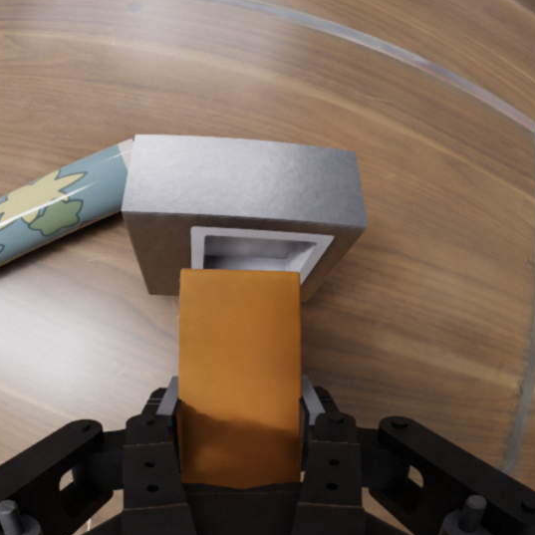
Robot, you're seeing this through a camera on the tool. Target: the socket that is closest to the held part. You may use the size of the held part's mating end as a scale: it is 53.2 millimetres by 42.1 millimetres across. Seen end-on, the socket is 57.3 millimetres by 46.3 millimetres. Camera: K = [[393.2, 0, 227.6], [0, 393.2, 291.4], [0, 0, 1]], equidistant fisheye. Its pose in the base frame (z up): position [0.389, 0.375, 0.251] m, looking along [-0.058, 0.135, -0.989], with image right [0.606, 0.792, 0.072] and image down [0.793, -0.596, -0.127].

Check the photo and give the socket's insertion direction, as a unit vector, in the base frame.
[-0.75, 0.62, -0.20]
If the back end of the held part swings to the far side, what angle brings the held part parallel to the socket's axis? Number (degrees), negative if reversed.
-10
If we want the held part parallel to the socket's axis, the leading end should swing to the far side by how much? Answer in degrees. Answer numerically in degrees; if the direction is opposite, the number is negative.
10
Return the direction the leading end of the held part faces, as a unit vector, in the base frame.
[-0.77, 0.63, -0.04]
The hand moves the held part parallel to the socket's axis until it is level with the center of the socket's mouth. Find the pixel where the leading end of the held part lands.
(240, 248)
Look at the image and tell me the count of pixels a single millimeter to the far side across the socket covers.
0.8
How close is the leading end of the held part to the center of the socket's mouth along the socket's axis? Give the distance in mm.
16 mm
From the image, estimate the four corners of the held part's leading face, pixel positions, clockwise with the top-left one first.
(180, 266), (300, 270), (283, 294), (196, 292)
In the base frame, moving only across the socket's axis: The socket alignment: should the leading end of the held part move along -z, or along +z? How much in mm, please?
-z, 18 mm
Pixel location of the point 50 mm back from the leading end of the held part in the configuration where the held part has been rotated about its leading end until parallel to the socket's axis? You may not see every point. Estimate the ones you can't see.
(237, 407)
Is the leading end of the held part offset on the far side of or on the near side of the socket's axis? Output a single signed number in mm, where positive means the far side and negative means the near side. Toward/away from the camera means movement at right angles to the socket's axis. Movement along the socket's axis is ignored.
-19
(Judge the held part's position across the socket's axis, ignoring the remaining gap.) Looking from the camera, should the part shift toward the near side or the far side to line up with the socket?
Far side
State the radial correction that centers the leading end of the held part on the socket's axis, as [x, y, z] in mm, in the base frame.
[7.8, 3.6, -17.7]
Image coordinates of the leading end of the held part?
(240, 282)
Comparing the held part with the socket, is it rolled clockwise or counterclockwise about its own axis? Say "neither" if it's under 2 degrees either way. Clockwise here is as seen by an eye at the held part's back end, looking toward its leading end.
Counterclockwise
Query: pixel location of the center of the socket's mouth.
(252, 266)
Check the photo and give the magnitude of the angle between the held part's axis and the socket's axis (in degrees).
10 degrees
